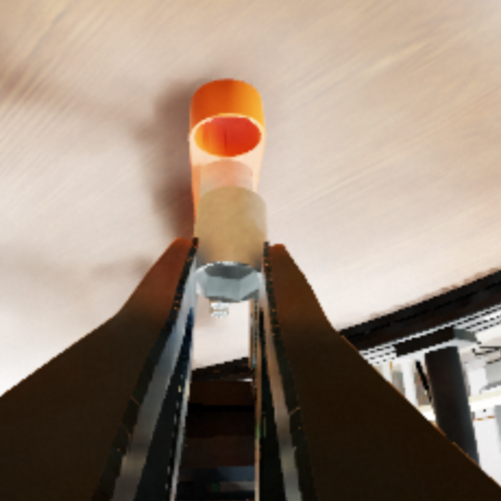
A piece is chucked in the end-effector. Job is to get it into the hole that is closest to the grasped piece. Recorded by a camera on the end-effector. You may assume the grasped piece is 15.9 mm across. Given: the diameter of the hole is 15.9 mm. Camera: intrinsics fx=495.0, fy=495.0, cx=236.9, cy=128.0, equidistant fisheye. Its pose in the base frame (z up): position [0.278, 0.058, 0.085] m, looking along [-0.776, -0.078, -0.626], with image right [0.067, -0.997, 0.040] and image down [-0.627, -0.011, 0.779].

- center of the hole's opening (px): (227, 137)
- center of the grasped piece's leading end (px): (231, 209)
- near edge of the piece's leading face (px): (231, 184)
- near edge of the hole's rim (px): (226, 116)
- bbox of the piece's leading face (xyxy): [197, 184, 266, 231]
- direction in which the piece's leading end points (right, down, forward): [0.02, -0.61, 0.79]
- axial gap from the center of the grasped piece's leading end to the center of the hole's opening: 17.9 mm
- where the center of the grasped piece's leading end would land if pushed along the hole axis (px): (229, 146)

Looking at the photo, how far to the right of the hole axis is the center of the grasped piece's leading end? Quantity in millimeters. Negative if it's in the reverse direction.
0.3

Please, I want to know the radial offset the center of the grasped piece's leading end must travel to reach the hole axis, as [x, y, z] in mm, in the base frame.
[3.4, 0.6, 0.0]

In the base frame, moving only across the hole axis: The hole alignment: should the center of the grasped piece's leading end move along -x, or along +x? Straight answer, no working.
+x

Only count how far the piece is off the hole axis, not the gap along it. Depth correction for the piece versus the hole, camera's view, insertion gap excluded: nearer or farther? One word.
nearer

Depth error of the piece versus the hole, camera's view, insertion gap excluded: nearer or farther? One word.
farther

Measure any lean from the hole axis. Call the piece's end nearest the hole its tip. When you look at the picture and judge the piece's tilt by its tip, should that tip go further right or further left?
The tip should go further left.

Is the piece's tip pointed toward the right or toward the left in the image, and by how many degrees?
Toward the right, 3°

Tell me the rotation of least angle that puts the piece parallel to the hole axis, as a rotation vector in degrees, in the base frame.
[4, -13, 0]

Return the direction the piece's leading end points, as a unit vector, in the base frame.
[-0.23, -0.08, -0.97]

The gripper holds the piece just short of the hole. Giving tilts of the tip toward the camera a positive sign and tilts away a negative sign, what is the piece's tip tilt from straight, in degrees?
-14°
